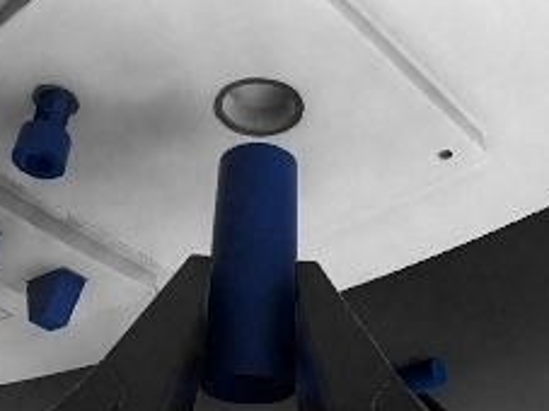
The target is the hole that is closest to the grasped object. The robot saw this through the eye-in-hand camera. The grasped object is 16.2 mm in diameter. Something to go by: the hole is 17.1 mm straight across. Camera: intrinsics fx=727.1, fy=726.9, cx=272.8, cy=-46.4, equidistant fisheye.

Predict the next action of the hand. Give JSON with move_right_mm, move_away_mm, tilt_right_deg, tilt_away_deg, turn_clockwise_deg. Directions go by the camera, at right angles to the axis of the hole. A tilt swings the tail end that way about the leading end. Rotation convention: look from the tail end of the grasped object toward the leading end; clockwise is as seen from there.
{"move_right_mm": -0.4, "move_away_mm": 7.4, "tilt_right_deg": 0, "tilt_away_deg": 0, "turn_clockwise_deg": 0}
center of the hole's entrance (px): (258, 108)
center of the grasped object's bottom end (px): (258, 164)
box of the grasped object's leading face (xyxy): [219, 140, 297, 185]
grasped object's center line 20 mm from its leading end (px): (254, 248)
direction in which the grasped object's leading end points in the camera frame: [0.03, -0.61, 0.79]
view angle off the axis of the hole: 49.3°
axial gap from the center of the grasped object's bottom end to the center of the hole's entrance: 21.7 mm
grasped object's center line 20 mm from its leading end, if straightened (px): (255, 247)
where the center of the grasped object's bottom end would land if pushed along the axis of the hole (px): (261, 87)
